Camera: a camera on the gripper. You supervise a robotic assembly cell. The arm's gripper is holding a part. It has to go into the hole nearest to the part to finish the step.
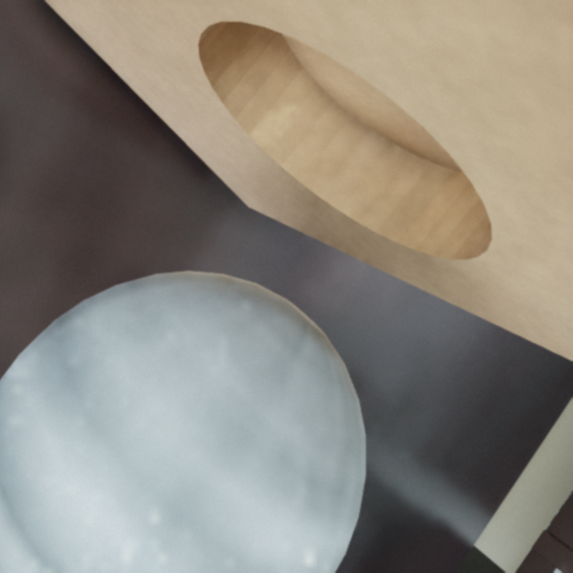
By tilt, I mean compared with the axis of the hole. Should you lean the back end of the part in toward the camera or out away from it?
toward
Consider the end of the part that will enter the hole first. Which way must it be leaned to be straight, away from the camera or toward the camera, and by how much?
Away from the camera, 9.9°
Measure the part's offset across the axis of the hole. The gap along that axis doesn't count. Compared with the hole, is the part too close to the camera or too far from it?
Too close
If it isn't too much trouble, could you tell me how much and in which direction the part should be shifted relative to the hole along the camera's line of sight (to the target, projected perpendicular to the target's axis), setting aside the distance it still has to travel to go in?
3.2 mm away from the camera
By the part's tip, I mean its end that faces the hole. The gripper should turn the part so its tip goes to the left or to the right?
So the tip goes to the left.
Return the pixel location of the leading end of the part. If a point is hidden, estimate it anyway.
(305, 317)
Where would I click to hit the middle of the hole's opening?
(332, 152)
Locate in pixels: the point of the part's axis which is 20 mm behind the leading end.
(211, 417)
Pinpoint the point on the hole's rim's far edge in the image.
(312, 191)
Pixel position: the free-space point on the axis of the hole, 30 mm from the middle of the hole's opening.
(205, 311)
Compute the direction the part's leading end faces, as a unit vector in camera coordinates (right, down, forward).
[0.65, -0.74, -0.18]
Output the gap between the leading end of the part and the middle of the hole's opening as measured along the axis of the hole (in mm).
21.9
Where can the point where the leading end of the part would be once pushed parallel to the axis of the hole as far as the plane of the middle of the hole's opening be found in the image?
(402, 195)
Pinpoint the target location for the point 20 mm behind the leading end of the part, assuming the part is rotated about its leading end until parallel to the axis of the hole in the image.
(216, 428)
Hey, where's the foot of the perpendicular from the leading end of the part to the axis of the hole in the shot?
(240, 268)
